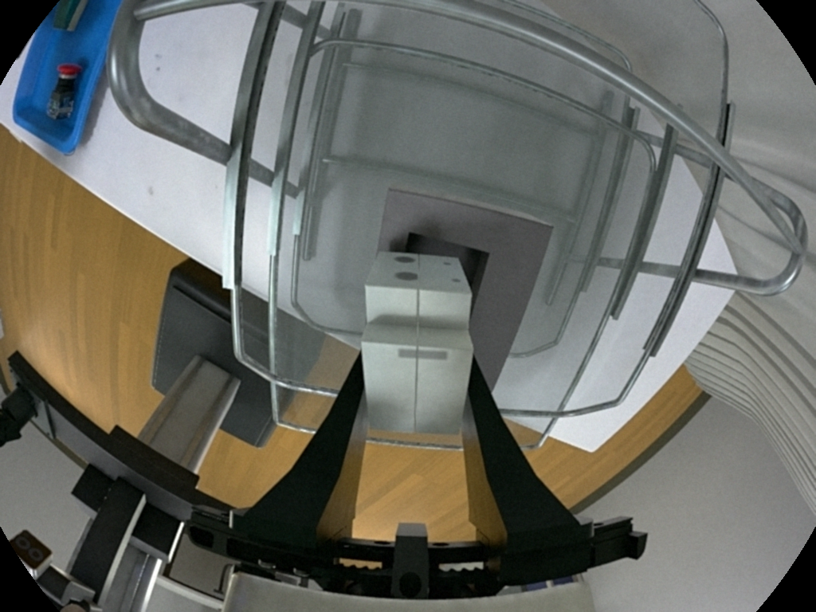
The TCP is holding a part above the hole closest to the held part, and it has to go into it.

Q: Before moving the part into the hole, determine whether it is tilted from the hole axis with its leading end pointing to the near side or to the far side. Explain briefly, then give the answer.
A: Leading end at [417, 323]
50 mm back along its center line: [415, 405]
If it were straight, that would be at [427, 398]
The difference has a component of 5.4 px to the far side
At about 2.18 px/mm, that's 5.4 / 2.18 = 2.5 mm
Its tail end leans asin(2.5 / 50) = 3° that way, so its leading end points to the near side
Answer: Near side
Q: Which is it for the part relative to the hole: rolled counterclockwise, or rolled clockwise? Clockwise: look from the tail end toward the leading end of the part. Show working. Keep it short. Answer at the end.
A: Across its leading end, its midline runs from [381, 322] to [452, 323]
Matched to the hole, that would run from [382, 316] to [451, 329]
So it's rolled about 11° counterclockwise
Answer: Counterclockwise
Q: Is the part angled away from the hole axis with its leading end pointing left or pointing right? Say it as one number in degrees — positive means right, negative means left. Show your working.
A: Leading end at [417, 323]
50 mm back along its center line: [415, 405]
If it were straight, that would be at [427, 398]
The difference has a component of 13.4 px left
At about 3.05 px/mm, that's 13.4 / 3.05 = 4.4 mm
Its tail end leans asin(4.4 / 50) = 5° that way, so its leading end points right
Answer: 5
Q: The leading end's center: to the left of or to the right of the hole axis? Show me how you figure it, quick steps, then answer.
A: Leading end at [417, 323], hole at [432, 315]
Gap along the axis ≈ 6.7 mm
Pushed straight in, it lands at [416, 316]
Its miss has a component of 16.3 px left
Scale that way ≈ 2.1 px/mm
Offset = 16.3 / 2.1 = 7.8 mm
Answer: Left
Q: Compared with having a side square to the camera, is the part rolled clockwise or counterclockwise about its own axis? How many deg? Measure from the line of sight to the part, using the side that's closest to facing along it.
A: Clockwise, 1°
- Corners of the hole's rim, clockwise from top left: [408, 231], [491, 248], [450, 380], [381, 372]
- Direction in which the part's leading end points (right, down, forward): [0.03, -0.50, 0.87]
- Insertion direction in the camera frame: [-0.05, -0.44, 0.90]
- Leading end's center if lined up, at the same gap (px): [434, 322]
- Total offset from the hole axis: 7.9 mm
